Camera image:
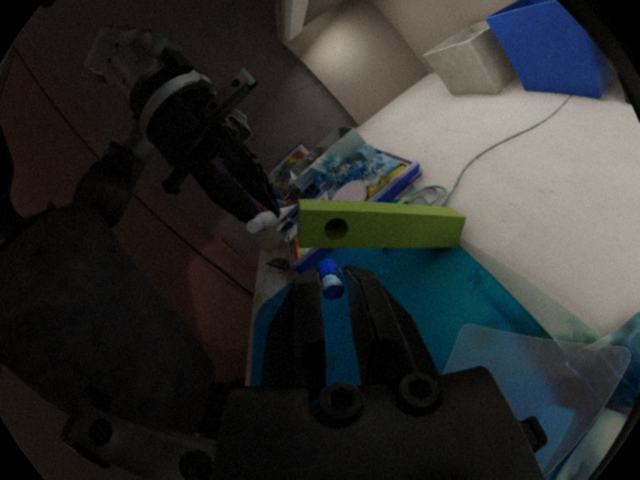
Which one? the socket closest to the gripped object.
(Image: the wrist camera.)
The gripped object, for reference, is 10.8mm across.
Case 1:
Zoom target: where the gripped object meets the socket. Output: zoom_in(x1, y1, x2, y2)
zoom_in(260, 170, 380, 290)
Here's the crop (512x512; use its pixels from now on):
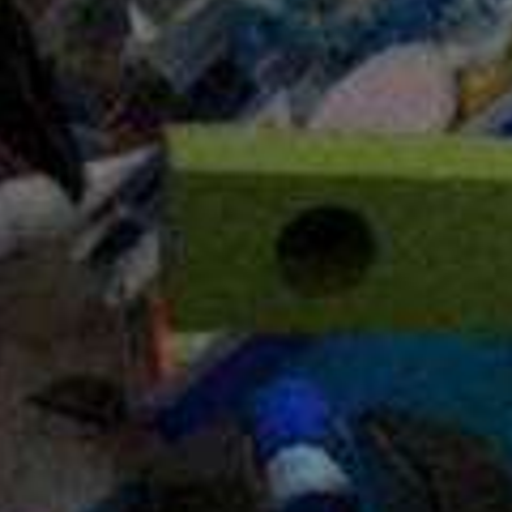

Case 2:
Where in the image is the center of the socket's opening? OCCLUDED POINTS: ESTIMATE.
(325,253)

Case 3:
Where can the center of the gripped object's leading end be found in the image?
(289,418)

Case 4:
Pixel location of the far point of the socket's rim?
(341,296)

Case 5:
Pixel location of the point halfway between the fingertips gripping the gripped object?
(304,431)

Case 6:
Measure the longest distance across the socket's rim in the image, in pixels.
104 px

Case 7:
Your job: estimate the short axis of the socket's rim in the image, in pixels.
91 px

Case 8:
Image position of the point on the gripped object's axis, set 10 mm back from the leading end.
(301,469)

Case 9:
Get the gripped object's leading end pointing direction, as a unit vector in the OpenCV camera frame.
[-0.10, -0.41, 0.91]

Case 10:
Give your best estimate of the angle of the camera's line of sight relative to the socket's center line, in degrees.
26.9 degrees

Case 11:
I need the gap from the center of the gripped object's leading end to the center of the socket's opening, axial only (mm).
19.0 mm

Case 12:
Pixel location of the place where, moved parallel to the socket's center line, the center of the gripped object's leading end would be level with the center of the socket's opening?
(263,335)

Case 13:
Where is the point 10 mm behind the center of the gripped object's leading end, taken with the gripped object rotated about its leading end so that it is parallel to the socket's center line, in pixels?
(305,472)

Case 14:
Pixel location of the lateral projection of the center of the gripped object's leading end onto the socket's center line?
(361,327)

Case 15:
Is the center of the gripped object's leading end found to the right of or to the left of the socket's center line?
Left

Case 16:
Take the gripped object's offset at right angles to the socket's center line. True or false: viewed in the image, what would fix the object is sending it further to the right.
True

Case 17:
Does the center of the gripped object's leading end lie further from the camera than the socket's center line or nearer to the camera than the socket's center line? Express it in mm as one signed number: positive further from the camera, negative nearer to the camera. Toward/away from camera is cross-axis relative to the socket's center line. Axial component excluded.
7.6

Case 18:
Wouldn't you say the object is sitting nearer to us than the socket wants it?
No

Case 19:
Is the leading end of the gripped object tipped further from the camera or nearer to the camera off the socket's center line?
Further

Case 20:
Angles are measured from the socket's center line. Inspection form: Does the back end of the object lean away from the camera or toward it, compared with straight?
The back end leans 3.2° toward the camera.
